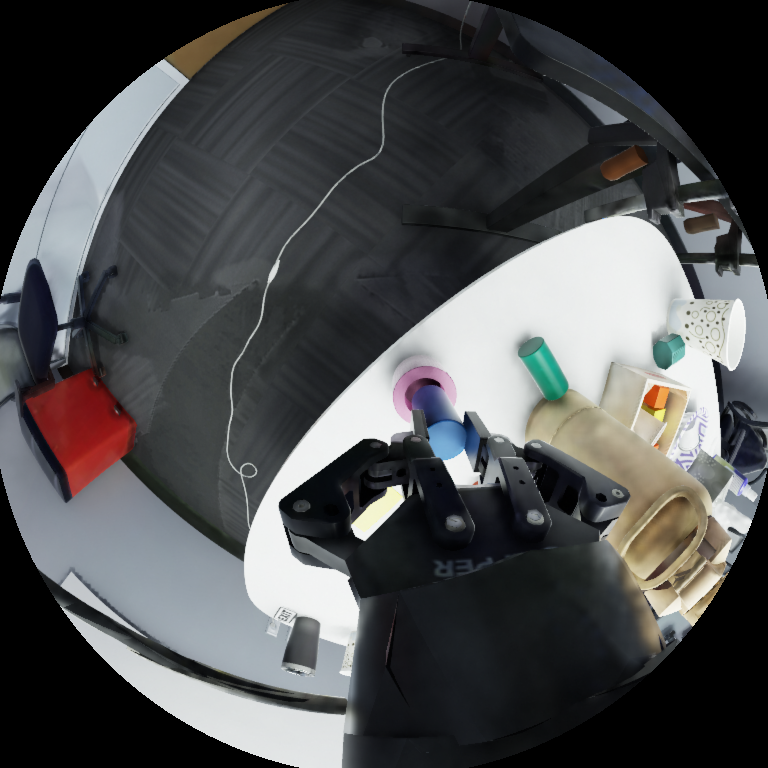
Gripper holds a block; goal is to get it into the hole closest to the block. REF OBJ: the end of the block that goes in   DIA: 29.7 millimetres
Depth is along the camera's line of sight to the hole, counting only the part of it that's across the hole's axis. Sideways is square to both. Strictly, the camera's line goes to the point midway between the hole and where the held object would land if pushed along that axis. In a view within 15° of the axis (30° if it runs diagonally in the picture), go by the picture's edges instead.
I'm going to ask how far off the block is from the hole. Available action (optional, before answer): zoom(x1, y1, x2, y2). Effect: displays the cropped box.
zoom(380, 350, 480, 450)
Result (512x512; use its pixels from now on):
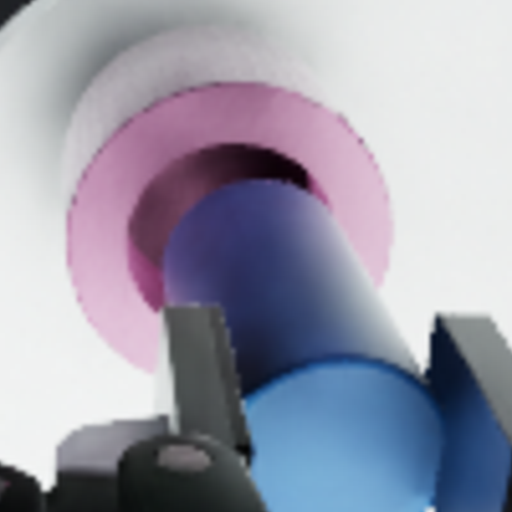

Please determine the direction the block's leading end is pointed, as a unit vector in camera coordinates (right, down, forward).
[0.01, -0.33, 0.94]

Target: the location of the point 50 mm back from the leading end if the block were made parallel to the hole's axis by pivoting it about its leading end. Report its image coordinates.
x=308, y=414

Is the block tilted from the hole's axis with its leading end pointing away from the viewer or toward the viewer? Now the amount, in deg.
toward, 1°

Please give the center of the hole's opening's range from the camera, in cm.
22.0 cm

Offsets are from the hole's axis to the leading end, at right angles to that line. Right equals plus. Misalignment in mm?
2 mm

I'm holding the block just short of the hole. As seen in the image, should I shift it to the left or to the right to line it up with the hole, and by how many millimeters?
To the left, 2 mm

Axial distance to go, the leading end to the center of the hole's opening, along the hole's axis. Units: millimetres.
3 mm

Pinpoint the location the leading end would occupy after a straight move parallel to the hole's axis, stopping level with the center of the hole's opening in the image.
x=251, y=257

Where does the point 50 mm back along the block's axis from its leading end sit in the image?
x=312, y=422

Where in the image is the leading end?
x=254, y=264

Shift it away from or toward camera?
Toward

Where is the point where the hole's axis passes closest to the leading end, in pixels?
x=234, y=251

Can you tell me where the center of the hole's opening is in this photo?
x=231, y=244

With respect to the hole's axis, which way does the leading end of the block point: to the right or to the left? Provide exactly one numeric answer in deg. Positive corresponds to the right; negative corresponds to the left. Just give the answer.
0

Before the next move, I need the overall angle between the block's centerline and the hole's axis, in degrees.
1°
